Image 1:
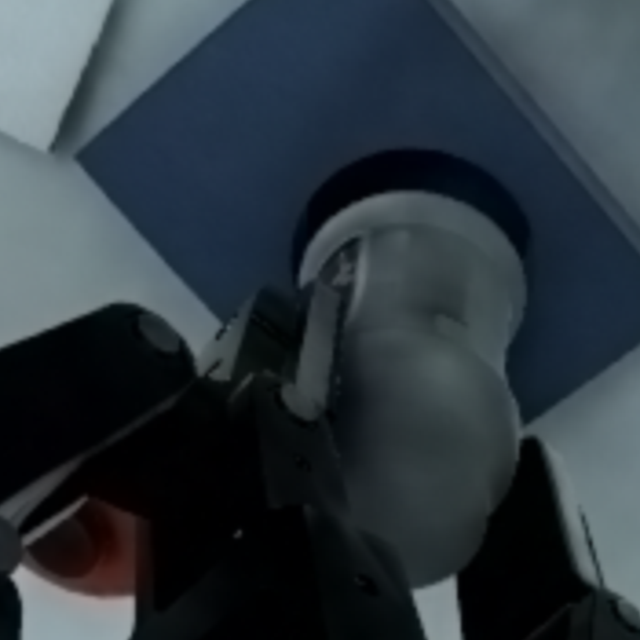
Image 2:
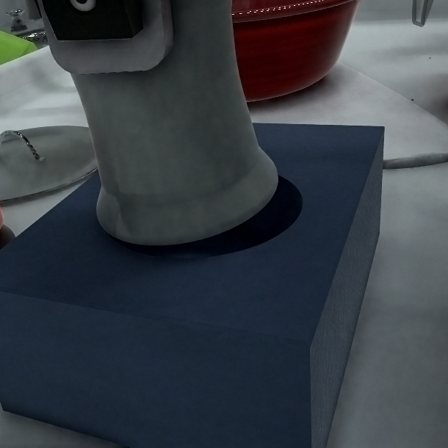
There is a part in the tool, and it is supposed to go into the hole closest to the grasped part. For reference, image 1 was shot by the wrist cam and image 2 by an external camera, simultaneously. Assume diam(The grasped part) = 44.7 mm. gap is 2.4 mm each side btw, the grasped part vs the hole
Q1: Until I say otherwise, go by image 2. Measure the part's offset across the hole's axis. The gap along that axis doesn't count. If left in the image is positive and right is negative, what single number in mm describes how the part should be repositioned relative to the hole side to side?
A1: -3 mm
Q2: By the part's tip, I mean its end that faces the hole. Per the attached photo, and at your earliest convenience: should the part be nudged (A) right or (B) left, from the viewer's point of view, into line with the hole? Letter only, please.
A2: A
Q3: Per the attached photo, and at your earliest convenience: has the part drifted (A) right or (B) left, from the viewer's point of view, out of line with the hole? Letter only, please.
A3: B
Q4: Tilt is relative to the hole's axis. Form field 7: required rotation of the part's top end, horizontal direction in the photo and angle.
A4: Right, 6°
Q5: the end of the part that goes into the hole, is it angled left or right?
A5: right
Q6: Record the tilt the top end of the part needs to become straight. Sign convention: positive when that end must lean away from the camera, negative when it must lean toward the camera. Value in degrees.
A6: 2°
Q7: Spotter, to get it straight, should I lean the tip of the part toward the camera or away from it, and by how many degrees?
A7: Toward the camera, 2°
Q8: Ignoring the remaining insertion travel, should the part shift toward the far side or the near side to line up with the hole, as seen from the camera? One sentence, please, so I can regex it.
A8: It should shift toward the far side.
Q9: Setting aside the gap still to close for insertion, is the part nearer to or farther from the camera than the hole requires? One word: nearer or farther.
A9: nearer
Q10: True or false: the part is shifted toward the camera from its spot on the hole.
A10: True
